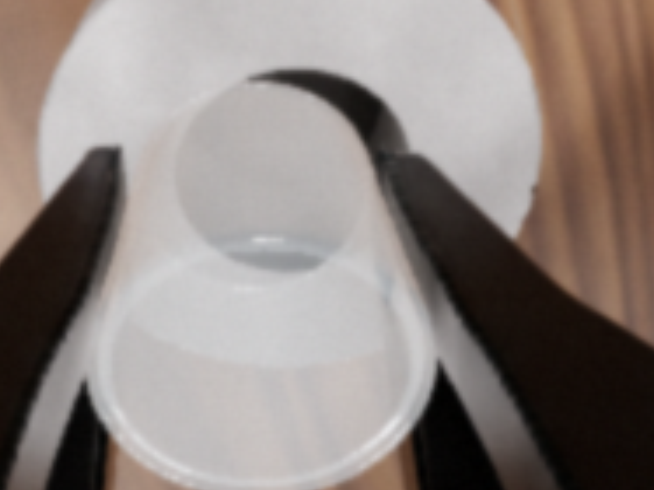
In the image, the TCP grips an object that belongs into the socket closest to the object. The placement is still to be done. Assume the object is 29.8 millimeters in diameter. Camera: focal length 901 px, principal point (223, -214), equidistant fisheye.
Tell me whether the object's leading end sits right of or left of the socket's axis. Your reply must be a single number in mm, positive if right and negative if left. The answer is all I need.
-5.1
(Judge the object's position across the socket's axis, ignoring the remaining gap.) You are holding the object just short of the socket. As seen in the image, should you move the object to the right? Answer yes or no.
Yes
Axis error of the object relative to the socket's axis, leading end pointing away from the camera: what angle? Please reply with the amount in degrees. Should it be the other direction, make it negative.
6
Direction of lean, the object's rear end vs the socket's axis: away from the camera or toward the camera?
Toward
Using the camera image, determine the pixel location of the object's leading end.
(254, 190)
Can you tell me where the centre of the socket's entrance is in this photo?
(293, 176)
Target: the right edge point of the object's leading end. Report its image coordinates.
(372, 179)
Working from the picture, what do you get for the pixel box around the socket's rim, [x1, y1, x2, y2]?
[174, 69, 411, 271]
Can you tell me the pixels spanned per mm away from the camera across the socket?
6.6
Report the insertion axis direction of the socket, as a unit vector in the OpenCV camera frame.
[0.02, -0.07, 1.00]
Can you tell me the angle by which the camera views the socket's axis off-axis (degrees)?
29 degrees
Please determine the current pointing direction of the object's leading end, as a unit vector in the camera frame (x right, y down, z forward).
[0.02, 0.03, 1.00]
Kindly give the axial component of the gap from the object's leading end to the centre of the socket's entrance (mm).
3.7 mm
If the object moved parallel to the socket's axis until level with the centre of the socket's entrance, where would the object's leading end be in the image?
(253, 177)
